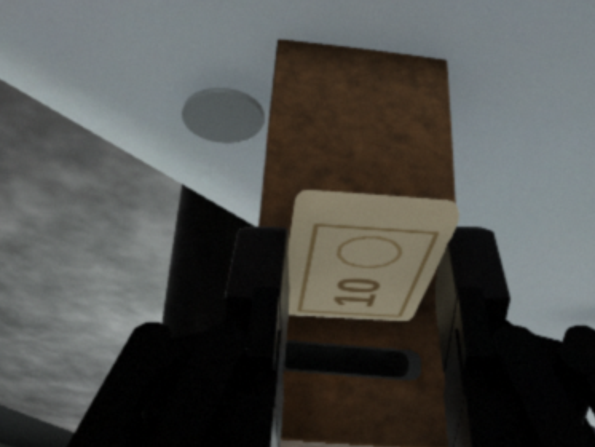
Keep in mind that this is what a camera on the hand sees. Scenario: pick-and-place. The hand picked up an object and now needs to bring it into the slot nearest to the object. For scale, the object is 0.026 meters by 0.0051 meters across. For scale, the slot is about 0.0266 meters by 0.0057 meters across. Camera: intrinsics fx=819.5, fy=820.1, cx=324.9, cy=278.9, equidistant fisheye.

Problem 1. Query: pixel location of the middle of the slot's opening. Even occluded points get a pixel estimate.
(344, 360)

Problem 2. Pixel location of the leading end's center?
(347, 309)

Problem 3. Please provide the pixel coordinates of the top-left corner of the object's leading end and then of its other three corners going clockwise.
(281, 294), (411, 302), (412, 324), (280, 317)

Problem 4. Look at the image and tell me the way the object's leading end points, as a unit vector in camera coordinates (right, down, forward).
[-0.11, 0.46, 0.88]

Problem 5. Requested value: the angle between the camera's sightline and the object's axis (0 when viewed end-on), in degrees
26.8°

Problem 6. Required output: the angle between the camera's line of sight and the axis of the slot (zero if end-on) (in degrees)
22.8°

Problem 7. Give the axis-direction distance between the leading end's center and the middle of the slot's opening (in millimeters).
11.4 mm

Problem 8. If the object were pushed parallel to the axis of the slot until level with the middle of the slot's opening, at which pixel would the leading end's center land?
(338, 332)

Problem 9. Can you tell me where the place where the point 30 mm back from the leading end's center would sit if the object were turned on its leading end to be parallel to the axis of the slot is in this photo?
(374, 232)

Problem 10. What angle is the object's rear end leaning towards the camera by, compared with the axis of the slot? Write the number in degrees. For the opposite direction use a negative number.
-0.7

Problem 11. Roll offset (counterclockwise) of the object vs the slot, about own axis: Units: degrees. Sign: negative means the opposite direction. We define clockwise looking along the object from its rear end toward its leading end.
+1.6

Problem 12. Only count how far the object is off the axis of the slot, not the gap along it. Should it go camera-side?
Yes.

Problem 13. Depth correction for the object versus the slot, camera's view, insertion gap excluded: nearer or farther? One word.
nearer
